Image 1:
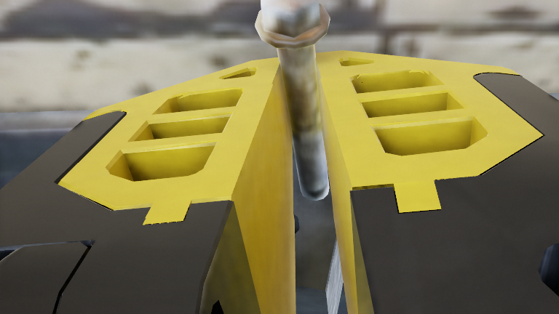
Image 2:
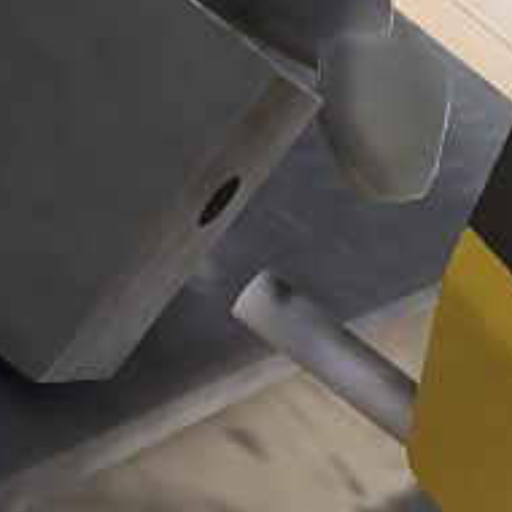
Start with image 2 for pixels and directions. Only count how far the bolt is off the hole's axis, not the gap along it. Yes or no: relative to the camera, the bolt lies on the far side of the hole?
No

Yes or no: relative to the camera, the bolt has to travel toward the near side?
No

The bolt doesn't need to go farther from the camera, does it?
Yes, it does.

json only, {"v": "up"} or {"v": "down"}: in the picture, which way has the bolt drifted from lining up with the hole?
{"v": "down"}

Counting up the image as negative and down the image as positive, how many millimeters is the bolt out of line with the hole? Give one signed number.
+5 mm

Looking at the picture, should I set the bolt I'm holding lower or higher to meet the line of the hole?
higher
